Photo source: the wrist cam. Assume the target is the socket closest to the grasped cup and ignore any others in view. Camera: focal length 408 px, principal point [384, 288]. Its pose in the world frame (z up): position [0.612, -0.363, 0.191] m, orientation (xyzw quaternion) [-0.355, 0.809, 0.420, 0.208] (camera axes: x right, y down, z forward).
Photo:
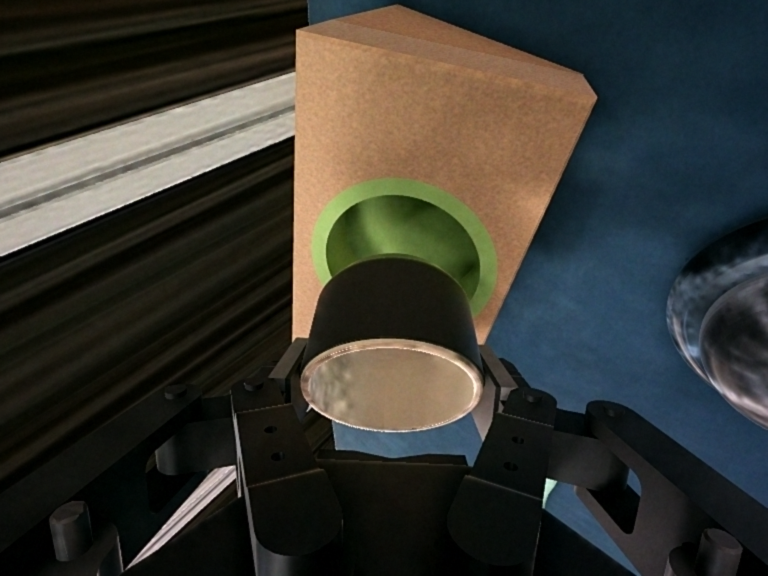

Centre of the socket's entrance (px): [400, 267]
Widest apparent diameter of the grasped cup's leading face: 126 px
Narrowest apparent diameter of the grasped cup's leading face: 83 px
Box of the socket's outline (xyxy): [325, 194, 480, 326]
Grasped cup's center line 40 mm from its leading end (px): [391, 390]
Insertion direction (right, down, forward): [0.24, -0.60, 0.77]
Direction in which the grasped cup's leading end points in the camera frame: [0.03, -0.74, 0.67]
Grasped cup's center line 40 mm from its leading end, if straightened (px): [365, 375]
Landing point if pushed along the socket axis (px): [397, 285]
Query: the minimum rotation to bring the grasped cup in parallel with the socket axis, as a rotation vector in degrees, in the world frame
[1, 14, 5]
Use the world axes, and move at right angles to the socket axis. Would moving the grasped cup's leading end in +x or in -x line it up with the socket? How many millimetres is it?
+x, 4.4 mm
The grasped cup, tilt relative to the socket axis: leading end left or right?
Left
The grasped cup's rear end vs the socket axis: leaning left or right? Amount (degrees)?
Right, 14°
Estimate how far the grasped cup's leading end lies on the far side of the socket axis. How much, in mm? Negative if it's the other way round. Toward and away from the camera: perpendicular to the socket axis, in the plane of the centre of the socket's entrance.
8.8
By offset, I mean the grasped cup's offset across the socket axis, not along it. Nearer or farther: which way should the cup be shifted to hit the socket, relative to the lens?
Nearer
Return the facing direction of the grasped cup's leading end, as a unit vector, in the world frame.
[0.56, 0.25, -0.79]
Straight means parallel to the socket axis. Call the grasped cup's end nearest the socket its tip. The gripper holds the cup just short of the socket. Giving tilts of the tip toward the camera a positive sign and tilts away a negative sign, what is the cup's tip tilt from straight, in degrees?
+7°
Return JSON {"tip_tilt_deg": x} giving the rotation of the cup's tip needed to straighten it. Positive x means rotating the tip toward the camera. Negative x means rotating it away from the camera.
{"tip_tilt_deg": -7}
